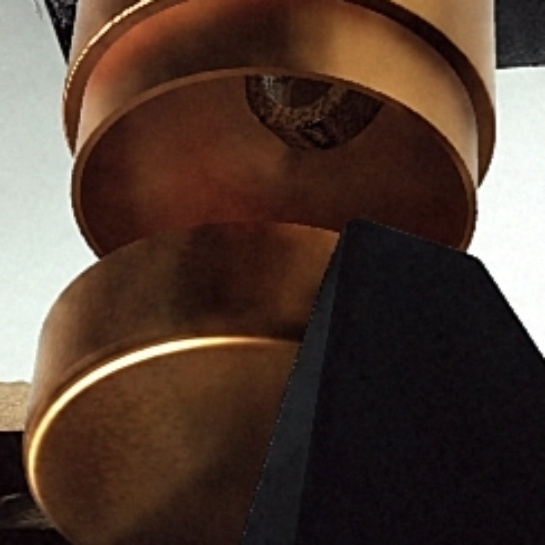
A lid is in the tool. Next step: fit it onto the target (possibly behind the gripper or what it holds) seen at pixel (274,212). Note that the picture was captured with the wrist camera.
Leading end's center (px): (263, 374)
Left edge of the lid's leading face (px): (37, 360)
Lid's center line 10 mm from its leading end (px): (256, 482)
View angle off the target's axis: 50°
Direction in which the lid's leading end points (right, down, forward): [0.00, -0.78, 0.62]

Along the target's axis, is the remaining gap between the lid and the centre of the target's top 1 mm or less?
No
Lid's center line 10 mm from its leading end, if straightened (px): (255, 487)
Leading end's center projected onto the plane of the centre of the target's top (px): (270, 267)

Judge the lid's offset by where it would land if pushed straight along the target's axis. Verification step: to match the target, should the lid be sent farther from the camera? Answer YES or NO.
NO

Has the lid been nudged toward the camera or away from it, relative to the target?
Away from it

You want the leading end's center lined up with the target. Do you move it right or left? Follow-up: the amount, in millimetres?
Right, 0.1 mm

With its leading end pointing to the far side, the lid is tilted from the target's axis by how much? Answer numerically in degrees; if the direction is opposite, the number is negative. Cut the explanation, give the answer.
+4

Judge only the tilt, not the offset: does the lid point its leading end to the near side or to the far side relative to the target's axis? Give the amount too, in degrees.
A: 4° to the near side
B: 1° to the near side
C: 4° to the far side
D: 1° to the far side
C
